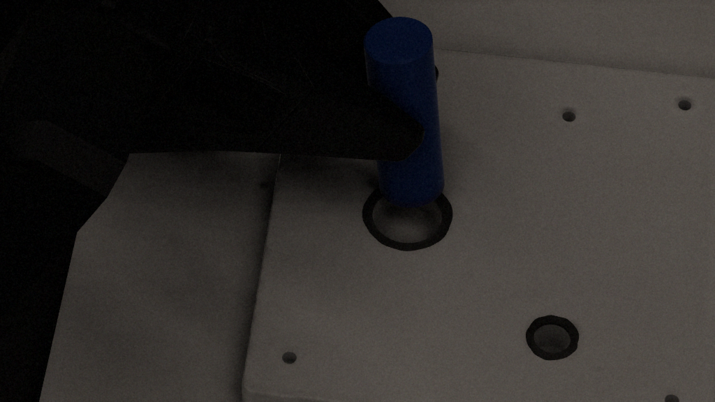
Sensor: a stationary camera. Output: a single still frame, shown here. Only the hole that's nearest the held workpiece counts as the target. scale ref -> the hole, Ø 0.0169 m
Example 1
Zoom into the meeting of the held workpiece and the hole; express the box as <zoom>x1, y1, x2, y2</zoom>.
<zoom>240, 10, 550, 320</zoom>
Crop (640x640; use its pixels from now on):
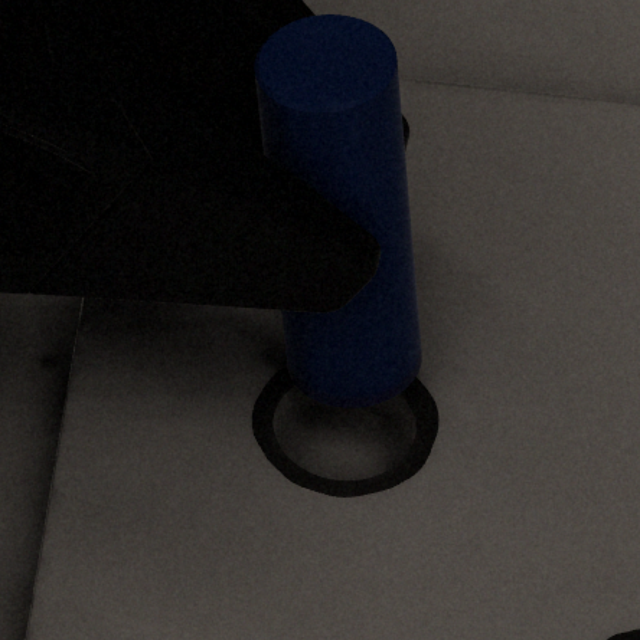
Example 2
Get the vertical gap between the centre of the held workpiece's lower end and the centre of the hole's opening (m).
0.0025 m
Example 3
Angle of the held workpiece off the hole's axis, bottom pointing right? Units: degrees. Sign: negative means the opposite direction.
7.2
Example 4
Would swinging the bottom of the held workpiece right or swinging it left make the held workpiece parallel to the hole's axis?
left
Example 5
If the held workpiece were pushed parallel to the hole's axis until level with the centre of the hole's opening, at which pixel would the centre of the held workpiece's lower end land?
(353, 374)
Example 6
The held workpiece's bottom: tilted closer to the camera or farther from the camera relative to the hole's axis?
closer
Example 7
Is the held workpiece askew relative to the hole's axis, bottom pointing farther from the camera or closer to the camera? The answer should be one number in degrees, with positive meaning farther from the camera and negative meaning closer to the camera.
-5.5
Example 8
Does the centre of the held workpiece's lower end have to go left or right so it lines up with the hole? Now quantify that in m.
left, 0.0006 m
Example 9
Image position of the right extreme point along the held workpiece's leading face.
(422, 361)
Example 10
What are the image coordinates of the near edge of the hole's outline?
(339, 480)
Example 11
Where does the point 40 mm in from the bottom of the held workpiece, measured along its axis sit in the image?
(331, 119)
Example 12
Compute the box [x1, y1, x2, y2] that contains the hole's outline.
[273, 367, 415, 480]
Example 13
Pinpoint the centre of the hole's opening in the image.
(344, 423)
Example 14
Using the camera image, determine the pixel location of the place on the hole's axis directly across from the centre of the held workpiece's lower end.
(345, 410)
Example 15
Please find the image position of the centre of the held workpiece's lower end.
(354, 361)
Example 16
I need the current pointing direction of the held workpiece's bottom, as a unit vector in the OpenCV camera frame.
[0.08, 0.69, 0.72]
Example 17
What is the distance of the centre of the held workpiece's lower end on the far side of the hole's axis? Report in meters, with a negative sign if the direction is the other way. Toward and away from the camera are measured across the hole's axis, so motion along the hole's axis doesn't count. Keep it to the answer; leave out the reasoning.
0.0074
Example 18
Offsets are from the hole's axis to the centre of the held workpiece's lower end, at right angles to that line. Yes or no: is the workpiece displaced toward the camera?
No
